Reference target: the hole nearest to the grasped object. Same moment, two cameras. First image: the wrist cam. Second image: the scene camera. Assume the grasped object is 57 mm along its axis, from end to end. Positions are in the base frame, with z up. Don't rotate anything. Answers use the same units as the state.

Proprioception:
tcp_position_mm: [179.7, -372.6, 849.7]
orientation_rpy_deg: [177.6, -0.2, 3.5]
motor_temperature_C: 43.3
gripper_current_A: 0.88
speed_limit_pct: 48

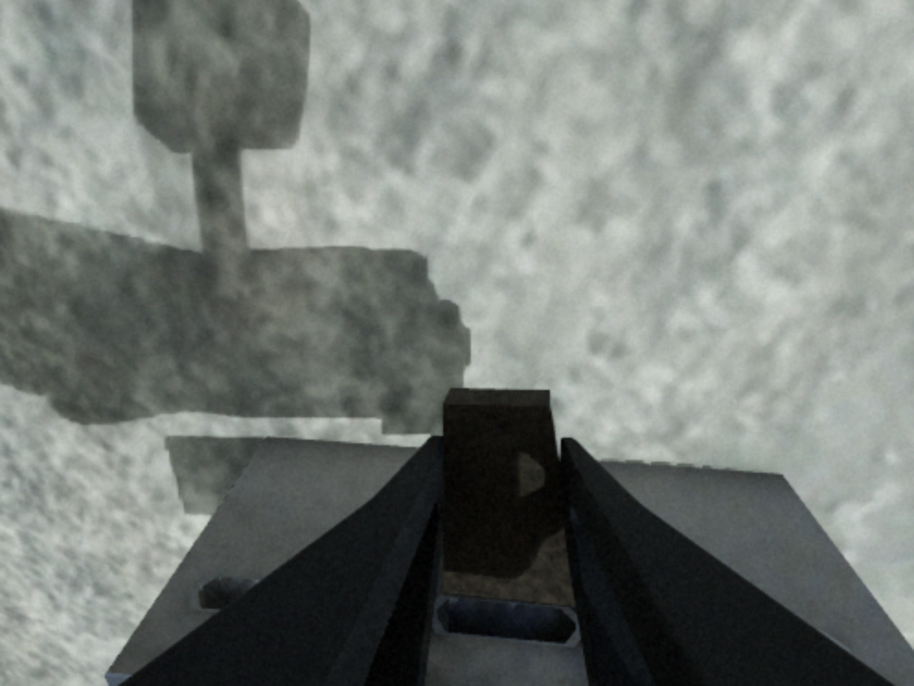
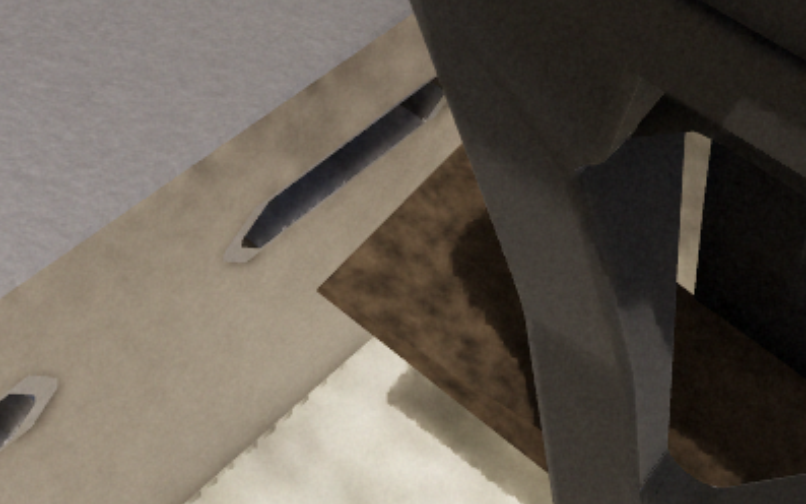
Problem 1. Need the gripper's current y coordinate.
-372.6
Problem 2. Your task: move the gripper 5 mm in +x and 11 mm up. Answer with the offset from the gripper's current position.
[5.0, 0.0, 11.0]
